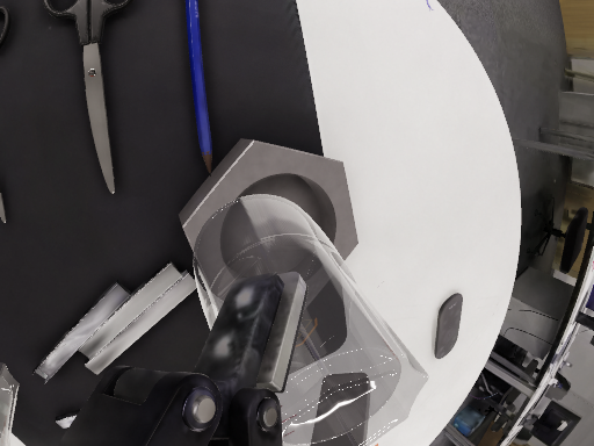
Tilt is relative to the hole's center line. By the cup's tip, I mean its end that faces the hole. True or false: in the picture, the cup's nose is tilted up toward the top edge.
True

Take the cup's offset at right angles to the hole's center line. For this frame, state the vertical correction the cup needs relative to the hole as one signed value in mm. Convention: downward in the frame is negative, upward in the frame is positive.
+5.9 mm

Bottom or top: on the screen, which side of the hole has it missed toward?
bottom

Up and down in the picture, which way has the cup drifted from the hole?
Down

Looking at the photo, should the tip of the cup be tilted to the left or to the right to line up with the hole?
To the left.

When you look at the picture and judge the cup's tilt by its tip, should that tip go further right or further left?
The tip should go further left.

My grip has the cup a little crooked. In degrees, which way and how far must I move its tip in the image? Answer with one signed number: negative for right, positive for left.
7°

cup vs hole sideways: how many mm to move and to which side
20.6 mm, right

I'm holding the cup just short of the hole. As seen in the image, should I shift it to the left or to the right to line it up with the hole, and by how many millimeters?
To the right, 20.6 mm
